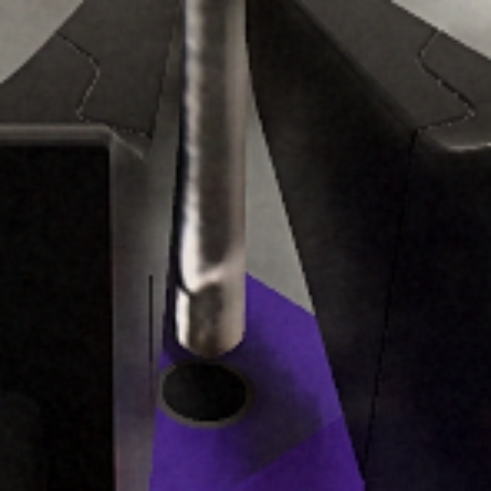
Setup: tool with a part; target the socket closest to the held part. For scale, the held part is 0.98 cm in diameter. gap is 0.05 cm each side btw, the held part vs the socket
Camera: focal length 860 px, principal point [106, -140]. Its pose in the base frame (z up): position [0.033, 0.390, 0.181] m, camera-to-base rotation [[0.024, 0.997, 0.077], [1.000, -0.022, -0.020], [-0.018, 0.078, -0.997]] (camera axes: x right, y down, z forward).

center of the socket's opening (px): [203, 390]
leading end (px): [206, 342]
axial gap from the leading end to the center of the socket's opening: 2.4 mm
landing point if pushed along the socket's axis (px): [206, 359]
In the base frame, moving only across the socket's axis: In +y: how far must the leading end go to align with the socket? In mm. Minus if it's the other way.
-1.0
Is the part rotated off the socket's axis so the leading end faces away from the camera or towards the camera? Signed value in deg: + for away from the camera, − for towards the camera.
2
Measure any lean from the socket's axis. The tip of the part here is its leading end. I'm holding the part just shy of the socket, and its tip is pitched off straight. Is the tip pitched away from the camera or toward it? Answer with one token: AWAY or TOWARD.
AWAY
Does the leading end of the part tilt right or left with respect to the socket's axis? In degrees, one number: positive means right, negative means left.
-1
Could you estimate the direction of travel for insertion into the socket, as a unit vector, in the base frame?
[1.00, 0.00, 0.00]
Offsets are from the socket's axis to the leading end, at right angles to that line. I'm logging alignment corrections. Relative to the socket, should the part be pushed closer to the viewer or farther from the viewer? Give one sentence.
It should be pushed closer to the viewer.
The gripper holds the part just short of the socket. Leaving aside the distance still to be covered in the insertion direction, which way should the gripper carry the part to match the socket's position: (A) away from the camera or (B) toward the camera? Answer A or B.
B
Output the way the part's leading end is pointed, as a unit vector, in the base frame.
[1.00, -0.02, -0.03]
